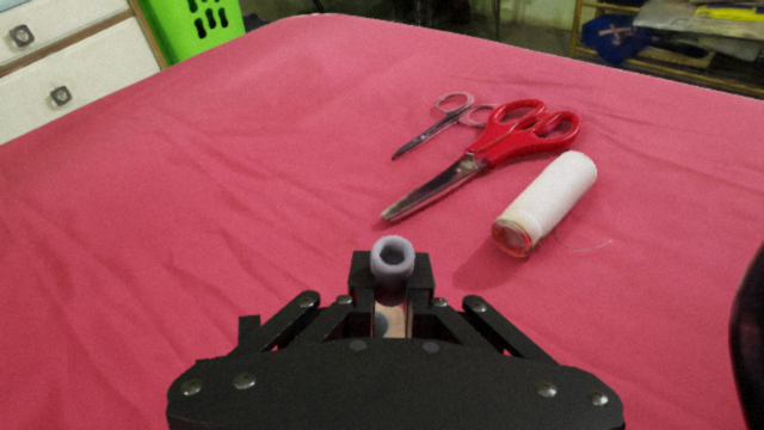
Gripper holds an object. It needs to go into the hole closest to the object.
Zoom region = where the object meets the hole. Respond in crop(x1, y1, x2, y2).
crop(310, 200, 520, 410)
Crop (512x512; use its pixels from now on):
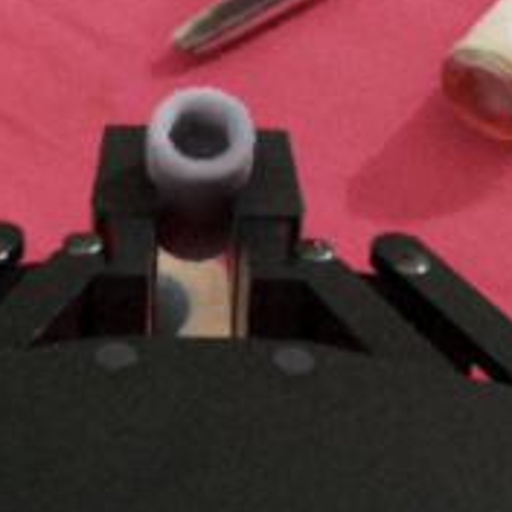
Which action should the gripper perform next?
Tilt the object's top 5° to the left and 20° away from the viewer, pivoting on its bottom. Shift the object 9 mm to the left and 2 mm away from the viewer. Then push it straight in.
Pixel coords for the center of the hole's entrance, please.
(142, 310)
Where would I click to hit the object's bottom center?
(194, 219)
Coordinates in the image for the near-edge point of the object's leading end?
(202, 263)
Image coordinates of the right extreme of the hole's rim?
(189, 299)
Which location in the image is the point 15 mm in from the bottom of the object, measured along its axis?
(198, 169)
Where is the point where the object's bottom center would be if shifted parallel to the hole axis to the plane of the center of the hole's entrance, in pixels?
(210, 306)
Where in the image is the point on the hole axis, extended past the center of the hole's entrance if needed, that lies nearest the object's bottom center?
(121, 223)
